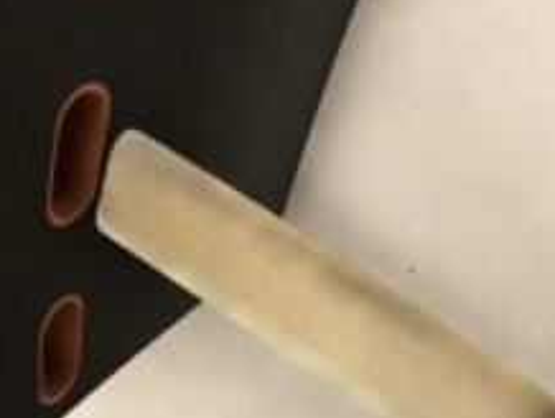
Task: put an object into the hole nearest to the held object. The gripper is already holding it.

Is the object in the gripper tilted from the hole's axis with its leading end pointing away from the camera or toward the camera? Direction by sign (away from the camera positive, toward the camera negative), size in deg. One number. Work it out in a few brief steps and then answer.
Leading end at (113, 177)
30 mm back along its center line: (325, 318)
If it were straight, that would be at (341, 291)
The difference has a component of 0.0 px toward the camera
At about 2.01 px/mm, that's 0.0 / 2.01 = 0.0 mm
Its tail end leans asin(0.0 / 30) = 0° that way
So: 0
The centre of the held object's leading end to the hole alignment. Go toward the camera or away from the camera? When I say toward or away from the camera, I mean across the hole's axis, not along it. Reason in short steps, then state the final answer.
Leading end at (113, 177), hole at (78, 156)
Gap along the axis ≈ 3.3 mm
Pushed straight in, it lands at (92, 167)
Its miss has a component of 17.8 px away from the camera
Scale that way ≈ 4.88 px/mm
Offset = 17.8 / 4.88 = 3.6 mm
So: Toward
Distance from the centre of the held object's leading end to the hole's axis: 3.7 mm
